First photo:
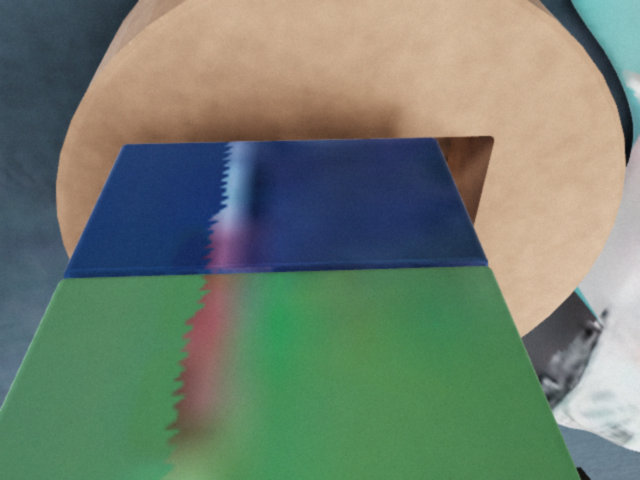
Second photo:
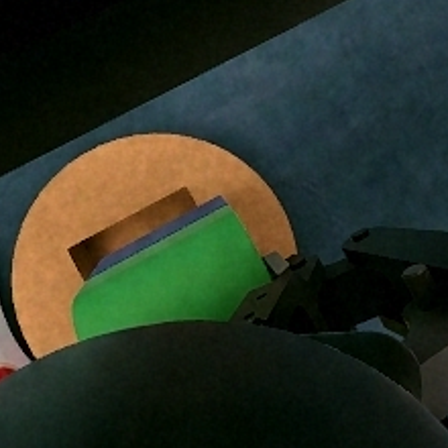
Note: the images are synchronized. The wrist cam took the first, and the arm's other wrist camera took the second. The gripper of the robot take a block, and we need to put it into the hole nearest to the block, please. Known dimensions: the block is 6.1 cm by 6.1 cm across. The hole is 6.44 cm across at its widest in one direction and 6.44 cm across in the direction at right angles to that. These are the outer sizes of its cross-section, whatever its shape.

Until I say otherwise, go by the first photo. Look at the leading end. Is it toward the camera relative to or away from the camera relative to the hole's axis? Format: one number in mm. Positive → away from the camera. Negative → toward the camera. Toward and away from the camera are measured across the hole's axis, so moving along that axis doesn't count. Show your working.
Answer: The first photo: leading end at (286,258), hole at (344,248)
The second photo: leading end at (193,283), hole at (158,275)
Let g be the gap along the axis, d the offset away from the first photo's camera, and s the offset to the right in the first photo
s ≈ -13.9 mm
In the first photo it looks 0.6 mm out along the axis: 0.69 g + 0.72 d + 0.05 s = 0.6
In the second photo it looks 16.2 mm across the axis (right is positive): -0.82 d - 0.58 s = 16.2
Solving: g = 12.2 mm, d = -9.9 mm
Answer: -9.9
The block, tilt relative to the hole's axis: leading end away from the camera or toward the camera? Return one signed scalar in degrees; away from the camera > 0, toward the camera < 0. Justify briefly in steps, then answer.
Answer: If it were straight, the block would be seen about 44° from end-on
It's seen about 40° from end-on
Its tail end leans 44 - 40 = 4° toward the camera, so its leading end points away from the camera
Answer: 4
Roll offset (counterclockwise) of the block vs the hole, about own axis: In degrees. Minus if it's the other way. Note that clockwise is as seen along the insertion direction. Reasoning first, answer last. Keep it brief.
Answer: Across its leading end, its midline runs from (150,262) to (420,255)
Matched to the hole, that would run from (150,262) to (420,255)
So it's rolled about 0°
Answer: 0
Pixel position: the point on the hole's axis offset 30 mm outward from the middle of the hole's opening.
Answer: (356,343)
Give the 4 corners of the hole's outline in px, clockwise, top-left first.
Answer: (198,144), (495,135), (449,324), (229,334)
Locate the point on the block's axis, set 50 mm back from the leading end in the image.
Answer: (286,463)
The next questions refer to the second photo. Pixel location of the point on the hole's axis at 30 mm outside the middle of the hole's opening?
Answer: (151,290)
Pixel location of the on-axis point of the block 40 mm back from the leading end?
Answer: (195,311)
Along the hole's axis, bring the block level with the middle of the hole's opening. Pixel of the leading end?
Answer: (193,277)
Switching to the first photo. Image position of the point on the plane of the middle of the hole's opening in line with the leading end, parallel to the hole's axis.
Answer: (285,223)
